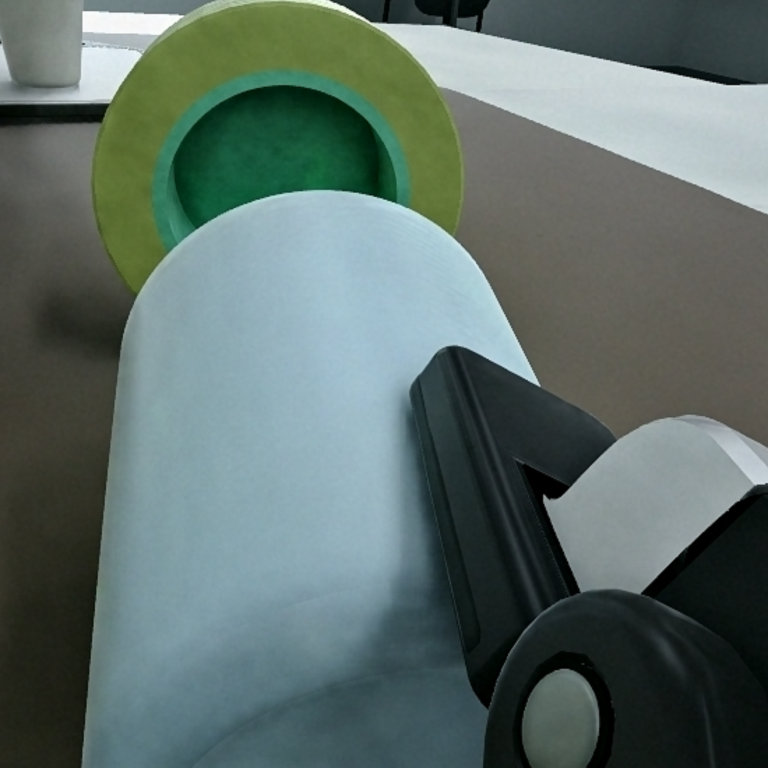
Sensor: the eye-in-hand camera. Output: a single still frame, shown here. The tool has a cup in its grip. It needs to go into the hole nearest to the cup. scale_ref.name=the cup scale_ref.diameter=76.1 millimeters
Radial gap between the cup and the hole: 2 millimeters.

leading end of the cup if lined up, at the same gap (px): (320, 401)
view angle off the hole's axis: 20 degrees
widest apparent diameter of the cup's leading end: 385 px
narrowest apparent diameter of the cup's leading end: 334 px
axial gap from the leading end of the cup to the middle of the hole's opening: 11.5 cm
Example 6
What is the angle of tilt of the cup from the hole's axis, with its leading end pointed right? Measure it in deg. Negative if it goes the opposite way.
0
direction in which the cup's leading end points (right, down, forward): [-0.11, -0.43, 0.90]
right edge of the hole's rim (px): (396, 184)
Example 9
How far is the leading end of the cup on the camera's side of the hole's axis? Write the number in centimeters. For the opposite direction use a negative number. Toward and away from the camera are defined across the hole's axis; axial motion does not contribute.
+0.6
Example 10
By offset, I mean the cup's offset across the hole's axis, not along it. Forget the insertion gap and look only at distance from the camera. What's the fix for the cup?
Move it away from the camera.
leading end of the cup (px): (317, 377)
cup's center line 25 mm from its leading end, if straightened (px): (333, 462)
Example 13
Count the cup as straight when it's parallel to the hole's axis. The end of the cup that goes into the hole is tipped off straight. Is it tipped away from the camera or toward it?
away
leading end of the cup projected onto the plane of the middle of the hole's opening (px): (281, 188)
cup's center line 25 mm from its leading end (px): (331, 453)
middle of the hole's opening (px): (283, 204)
